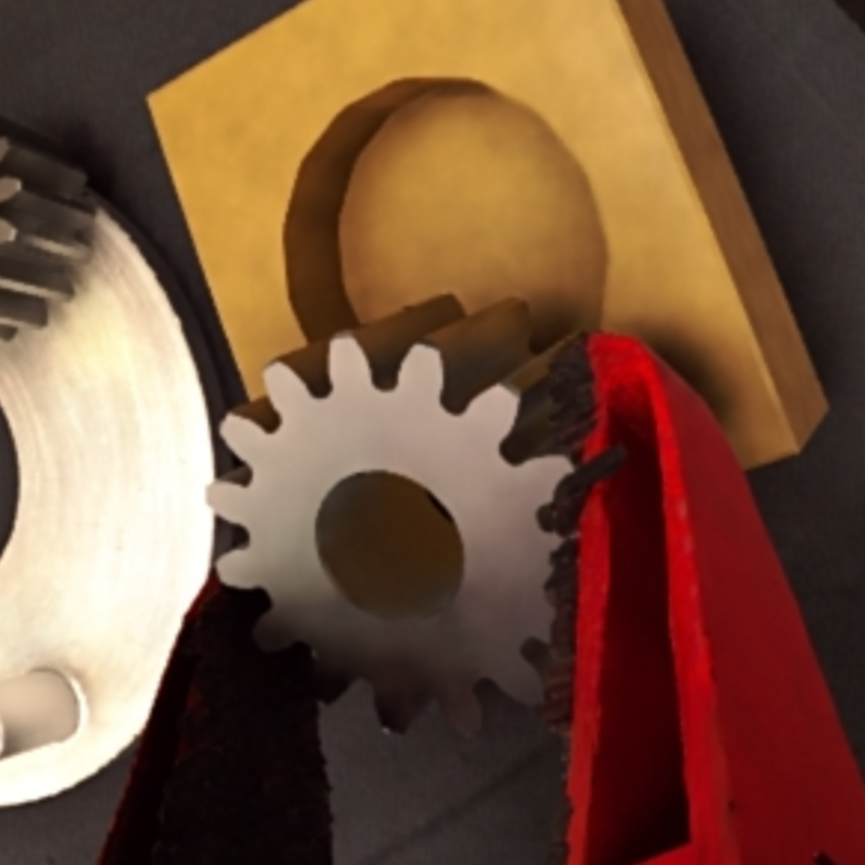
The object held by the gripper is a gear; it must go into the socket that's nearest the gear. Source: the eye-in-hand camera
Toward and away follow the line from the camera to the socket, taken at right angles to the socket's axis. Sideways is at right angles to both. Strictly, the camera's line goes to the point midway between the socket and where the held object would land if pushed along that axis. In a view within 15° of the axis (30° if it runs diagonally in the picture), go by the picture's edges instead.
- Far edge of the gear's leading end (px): (335, 522)
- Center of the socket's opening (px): (433, 259)
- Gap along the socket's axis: 5 mm
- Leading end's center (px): (482, 472)
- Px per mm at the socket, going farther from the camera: 7.4
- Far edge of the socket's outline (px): (296, 322)

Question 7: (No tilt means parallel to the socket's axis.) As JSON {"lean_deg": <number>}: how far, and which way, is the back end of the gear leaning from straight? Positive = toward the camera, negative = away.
{"lean_deg": 3.9}

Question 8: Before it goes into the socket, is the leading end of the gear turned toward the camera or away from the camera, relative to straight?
away
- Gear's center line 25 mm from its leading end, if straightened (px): (369, 539)

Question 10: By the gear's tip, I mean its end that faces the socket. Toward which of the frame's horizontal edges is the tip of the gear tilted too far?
Toward the top edge
